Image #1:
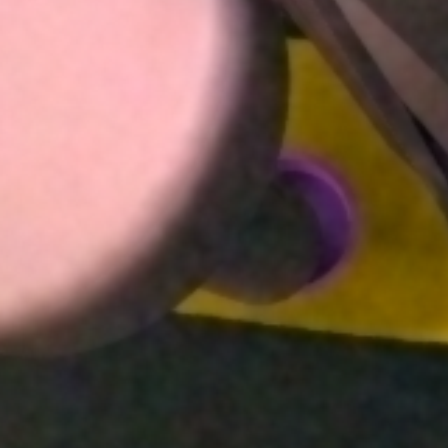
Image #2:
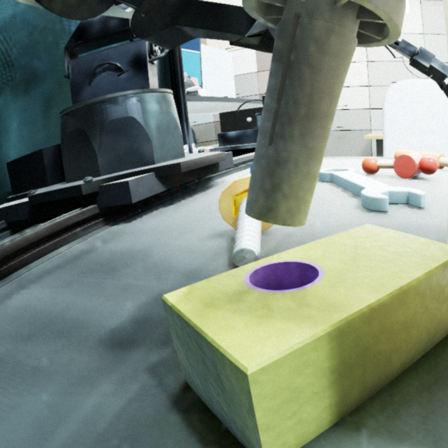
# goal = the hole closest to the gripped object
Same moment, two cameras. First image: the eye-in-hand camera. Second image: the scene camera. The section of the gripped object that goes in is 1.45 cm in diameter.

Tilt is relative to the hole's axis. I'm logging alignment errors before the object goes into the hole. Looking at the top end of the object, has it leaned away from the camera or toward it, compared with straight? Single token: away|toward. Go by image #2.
away

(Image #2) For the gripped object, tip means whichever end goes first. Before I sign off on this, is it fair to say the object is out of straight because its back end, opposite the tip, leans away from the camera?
Yes

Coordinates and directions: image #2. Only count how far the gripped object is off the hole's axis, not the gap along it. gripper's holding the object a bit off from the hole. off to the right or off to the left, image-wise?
to the left

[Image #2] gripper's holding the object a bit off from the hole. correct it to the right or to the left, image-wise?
to the right

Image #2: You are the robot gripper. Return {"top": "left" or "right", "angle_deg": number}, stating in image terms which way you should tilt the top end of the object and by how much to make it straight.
{"top": "left", "angle_deg": 17}

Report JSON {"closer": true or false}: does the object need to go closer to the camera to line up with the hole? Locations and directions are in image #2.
{"closer": true}
